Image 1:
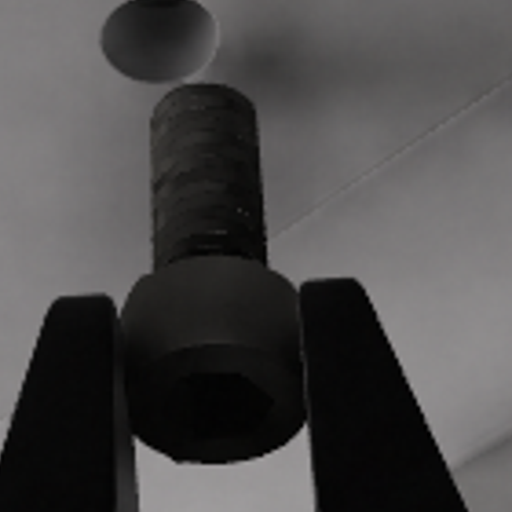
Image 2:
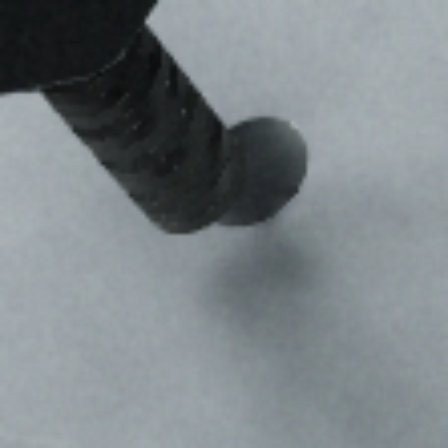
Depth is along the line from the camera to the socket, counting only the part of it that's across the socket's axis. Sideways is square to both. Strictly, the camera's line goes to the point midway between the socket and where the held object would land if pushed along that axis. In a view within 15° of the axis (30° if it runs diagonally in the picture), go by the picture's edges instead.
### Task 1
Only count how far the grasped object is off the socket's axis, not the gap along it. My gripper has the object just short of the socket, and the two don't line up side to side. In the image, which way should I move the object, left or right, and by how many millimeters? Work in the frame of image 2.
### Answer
Right, 3.5 mm
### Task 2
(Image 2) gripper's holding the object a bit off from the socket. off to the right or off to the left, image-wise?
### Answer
to the left
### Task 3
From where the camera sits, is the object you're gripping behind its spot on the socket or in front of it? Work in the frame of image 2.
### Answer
In front
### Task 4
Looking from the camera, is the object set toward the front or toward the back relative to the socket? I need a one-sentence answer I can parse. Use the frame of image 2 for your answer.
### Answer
It is set toward the front.
